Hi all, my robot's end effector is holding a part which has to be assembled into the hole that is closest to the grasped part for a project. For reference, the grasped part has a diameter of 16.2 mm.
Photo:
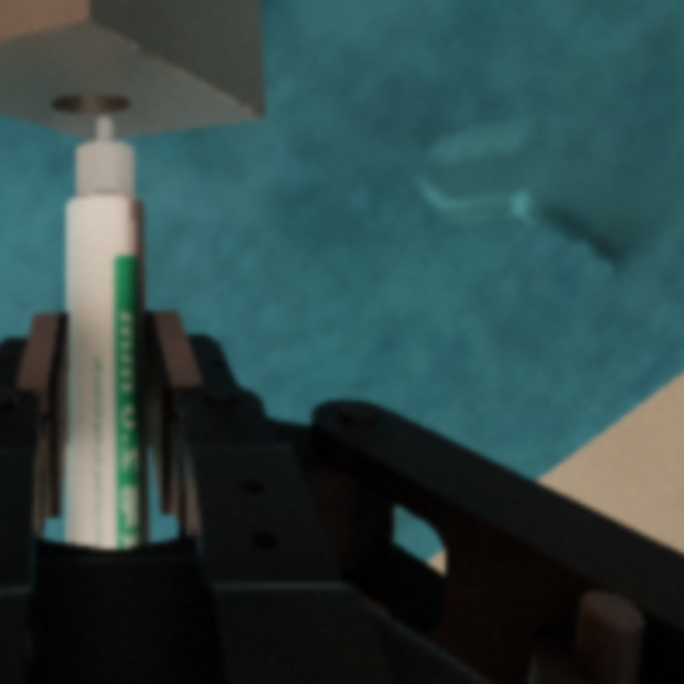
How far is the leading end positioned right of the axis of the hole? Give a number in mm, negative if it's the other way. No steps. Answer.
2.9

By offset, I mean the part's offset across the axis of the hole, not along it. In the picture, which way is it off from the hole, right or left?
right

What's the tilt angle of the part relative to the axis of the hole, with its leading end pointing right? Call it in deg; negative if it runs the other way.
0

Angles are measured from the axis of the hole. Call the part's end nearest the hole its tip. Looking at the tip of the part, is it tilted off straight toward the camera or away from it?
Away

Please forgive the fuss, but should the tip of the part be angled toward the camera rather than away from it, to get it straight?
Yes

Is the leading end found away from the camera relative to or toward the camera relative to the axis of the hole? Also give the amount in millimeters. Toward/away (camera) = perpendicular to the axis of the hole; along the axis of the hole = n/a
Hard to tell from this view: somewhere between 4.0 mm toward and 9.0 mm away. I'd look again from closer, or from another side.
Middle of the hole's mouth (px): [91, 104]
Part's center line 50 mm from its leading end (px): [106, 352]
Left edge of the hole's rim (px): [51, 105]
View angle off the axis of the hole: 76°
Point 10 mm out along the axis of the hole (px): [91, 149]
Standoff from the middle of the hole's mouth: 3.2 mm
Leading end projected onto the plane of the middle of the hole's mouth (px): [104, 101]
